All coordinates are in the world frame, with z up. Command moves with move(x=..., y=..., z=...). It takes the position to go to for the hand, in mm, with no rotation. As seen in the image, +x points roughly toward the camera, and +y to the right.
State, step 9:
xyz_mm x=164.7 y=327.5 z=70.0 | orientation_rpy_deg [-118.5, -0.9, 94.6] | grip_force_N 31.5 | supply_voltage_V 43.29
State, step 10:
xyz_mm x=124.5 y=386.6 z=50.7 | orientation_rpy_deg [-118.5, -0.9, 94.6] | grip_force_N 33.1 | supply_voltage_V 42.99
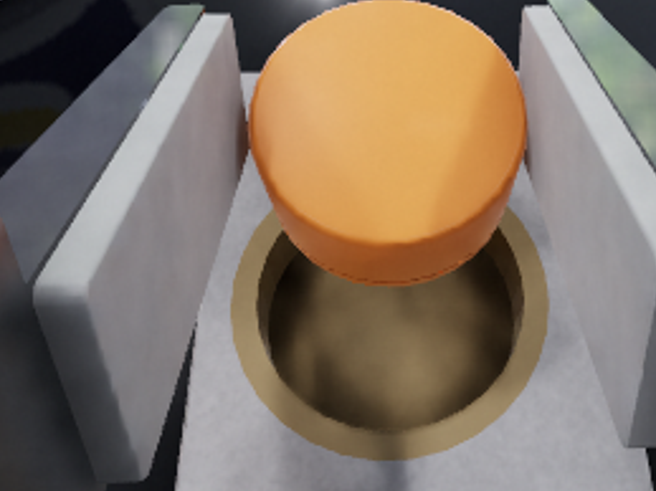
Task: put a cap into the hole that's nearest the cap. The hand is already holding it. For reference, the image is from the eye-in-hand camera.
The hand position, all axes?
x=124.5 y=386.6 z=50.7
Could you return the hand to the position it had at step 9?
move(x=164.7, y=327.5, z=70.0)
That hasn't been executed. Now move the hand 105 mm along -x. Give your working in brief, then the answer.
Now at x=124.5 y=386.6 z=50.7
Move by x=-105.0 y=0.0 z=0.0
x: 124.5 - 105.0 = 19.5
y: 386.6 + 0.0 = 386.6
z: 50.7 + 0.0 = 50.7
So: move(x=19.5, y=386.6, z=50.7)
